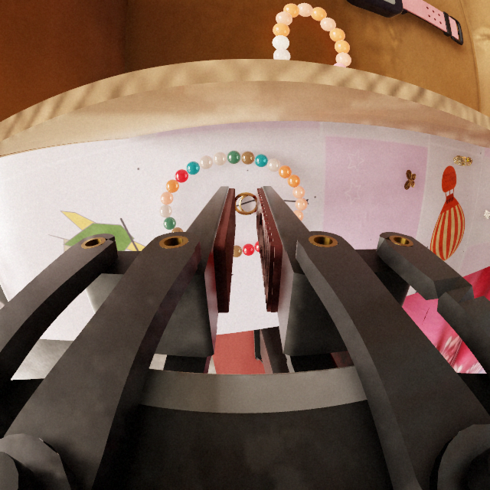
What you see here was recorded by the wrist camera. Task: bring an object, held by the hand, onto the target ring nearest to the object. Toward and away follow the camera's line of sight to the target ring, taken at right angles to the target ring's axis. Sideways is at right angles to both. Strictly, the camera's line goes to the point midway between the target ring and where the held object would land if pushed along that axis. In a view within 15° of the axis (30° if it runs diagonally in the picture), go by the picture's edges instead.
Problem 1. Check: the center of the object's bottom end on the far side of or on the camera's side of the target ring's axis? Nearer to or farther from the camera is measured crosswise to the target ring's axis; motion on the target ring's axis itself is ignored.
camera's side
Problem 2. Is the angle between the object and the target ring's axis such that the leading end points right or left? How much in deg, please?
Hard to tell from this view: probably between 12 deg left and 27 deg right. A closer look or another angle would help.
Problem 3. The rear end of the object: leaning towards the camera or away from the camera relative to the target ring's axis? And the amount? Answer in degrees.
Unclear from this view: probably between 12 deg towards and 27 deg away. A closer look or another angle would help.
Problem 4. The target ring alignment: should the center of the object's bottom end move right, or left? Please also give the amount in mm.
right, 1 mm
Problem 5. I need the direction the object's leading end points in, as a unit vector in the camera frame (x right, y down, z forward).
[-0.01, -0.63, 0.78]
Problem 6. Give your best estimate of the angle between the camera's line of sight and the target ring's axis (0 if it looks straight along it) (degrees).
17 deg
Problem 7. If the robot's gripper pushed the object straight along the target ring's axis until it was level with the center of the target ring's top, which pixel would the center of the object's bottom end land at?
[241, 193]
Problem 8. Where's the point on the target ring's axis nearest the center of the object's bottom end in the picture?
[255, 213]
